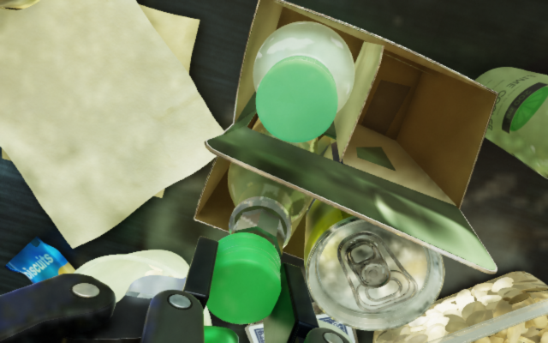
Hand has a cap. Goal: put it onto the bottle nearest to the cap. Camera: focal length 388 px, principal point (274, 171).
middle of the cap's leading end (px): (244, 261)
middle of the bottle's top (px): (253, 251)
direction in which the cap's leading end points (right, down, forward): [-0.02, -0.37, 0.93]
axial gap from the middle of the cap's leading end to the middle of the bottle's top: 3.2 mm
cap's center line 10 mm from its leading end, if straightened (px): (239, 278)
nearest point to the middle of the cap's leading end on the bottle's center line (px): (252, 256)
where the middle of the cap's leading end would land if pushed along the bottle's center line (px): (245, 256)
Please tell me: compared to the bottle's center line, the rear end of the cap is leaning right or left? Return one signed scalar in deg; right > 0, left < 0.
6.9
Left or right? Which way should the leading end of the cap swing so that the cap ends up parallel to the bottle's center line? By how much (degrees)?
6.9 degrees right
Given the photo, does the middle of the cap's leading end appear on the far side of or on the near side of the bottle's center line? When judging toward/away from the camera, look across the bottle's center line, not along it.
far side
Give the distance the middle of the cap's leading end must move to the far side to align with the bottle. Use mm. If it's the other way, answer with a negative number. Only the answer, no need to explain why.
-3.1
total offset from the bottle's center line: 3.8 mm
